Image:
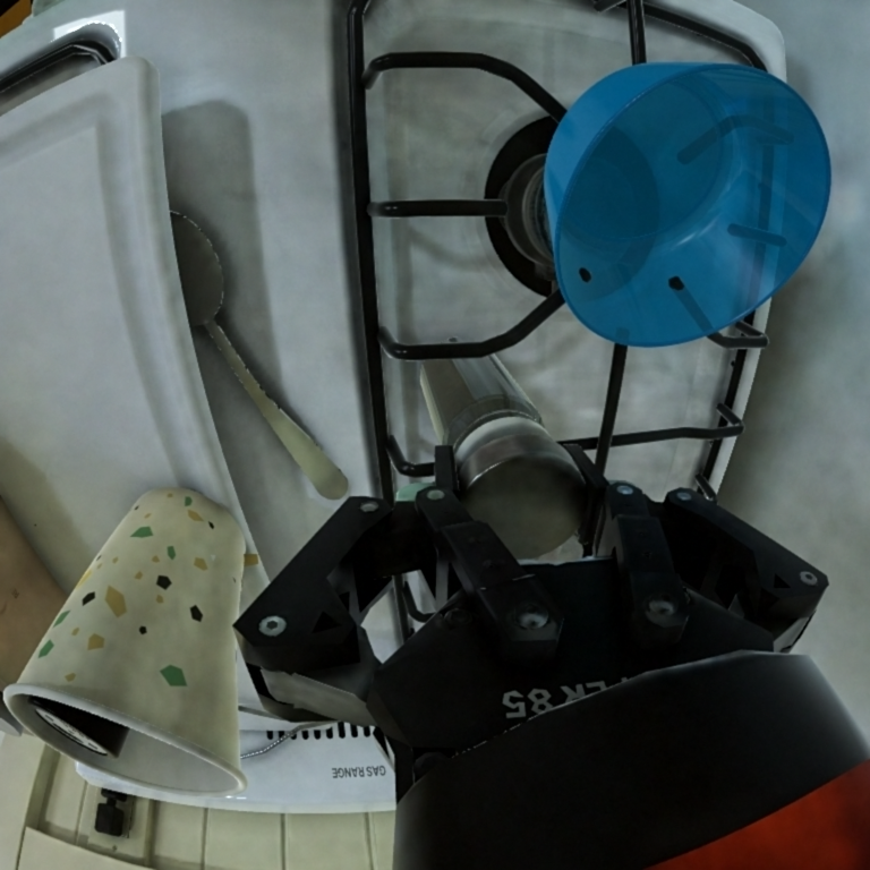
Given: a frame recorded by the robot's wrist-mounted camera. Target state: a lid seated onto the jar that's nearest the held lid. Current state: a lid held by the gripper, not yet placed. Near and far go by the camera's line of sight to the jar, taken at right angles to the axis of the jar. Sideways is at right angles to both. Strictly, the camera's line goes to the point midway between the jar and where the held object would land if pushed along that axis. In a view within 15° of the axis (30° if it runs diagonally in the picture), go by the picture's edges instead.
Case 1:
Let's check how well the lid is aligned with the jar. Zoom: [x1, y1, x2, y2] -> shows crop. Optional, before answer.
[430, 380, 640, 590]
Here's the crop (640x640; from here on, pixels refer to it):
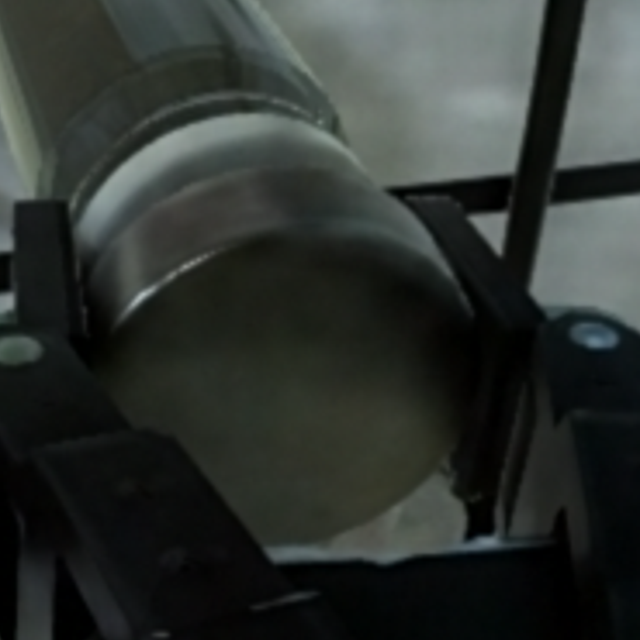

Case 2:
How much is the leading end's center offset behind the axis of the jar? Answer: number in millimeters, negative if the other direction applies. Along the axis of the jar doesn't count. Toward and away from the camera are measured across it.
0

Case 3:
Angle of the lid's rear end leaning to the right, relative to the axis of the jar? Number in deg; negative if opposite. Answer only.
-4.3

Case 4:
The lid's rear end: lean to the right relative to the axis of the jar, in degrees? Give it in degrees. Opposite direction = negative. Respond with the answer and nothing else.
-4.3

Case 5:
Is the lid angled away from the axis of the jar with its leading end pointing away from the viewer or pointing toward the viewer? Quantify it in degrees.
5.7 deg away
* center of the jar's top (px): [239, 279]
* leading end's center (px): [263, 332]
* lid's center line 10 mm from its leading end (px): [280, 384]
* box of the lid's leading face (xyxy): [71, 163, 446, 477]
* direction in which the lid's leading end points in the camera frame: [-0.03, -0.46, 0.89]
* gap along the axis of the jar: 10 mm
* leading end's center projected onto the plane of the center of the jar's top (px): [238, 281]
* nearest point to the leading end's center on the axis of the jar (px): [264, 330]
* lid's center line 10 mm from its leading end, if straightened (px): [289, 387]
